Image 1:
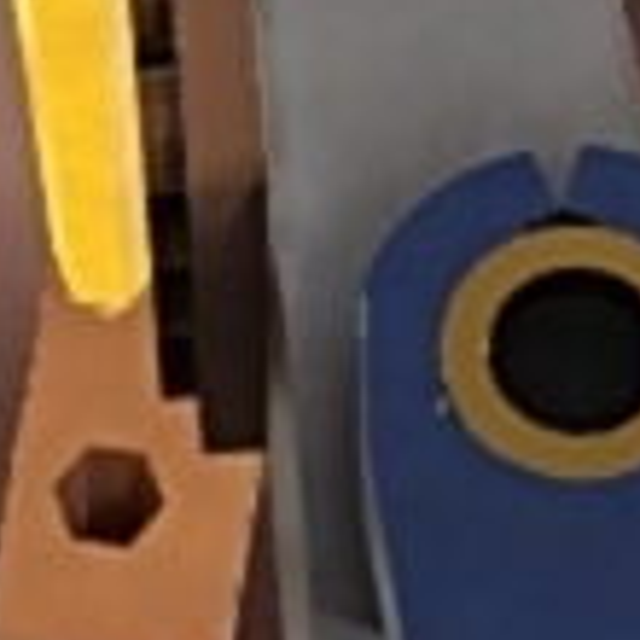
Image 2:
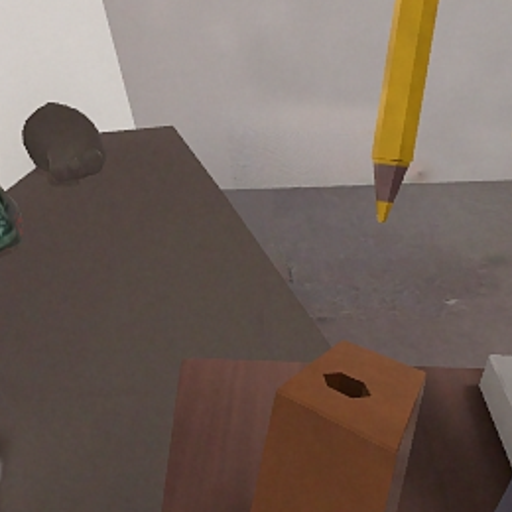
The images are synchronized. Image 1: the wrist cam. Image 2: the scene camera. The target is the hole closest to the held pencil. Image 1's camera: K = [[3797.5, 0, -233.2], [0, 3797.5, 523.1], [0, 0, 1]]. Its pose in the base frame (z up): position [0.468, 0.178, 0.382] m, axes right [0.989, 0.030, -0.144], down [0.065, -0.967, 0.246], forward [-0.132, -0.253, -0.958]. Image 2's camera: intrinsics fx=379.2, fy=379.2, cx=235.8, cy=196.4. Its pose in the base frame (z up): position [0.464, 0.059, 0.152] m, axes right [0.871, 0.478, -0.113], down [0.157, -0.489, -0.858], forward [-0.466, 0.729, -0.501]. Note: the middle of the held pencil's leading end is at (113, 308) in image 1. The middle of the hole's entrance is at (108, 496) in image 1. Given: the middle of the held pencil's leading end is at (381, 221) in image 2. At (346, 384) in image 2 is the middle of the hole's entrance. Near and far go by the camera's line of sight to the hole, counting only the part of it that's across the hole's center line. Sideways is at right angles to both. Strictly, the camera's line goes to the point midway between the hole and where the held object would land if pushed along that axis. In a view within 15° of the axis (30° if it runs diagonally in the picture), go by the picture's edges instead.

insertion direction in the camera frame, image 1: [0.07, 0.33, 0.94]
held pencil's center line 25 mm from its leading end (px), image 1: (101, 201)
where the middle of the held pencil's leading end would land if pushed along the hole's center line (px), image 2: (347, 377)
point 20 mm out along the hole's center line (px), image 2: (368, 280)
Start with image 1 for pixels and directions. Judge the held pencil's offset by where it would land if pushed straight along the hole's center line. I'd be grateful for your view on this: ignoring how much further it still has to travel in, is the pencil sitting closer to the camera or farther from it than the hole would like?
farther
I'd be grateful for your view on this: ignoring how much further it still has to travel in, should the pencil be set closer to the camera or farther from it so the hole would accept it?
closer
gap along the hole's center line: 31 mm
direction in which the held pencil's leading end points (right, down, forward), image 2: [-0.12, 0.99, 0.10]
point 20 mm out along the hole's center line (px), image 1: (112, 405)
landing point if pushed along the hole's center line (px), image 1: (106, 457)
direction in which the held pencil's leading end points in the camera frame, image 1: [0.12, 0.23, 0.97]
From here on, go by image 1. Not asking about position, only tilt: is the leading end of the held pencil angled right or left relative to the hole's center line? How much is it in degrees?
3 degrees right
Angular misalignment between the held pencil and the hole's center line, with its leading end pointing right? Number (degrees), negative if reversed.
3
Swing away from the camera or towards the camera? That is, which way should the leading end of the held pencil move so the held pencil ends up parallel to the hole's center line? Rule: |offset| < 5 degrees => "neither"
towards
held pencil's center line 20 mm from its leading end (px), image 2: (397, 117)
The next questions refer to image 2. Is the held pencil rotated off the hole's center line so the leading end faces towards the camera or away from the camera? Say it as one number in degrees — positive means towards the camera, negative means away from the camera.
-6
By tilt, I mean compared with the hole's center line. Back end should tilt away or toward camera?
away
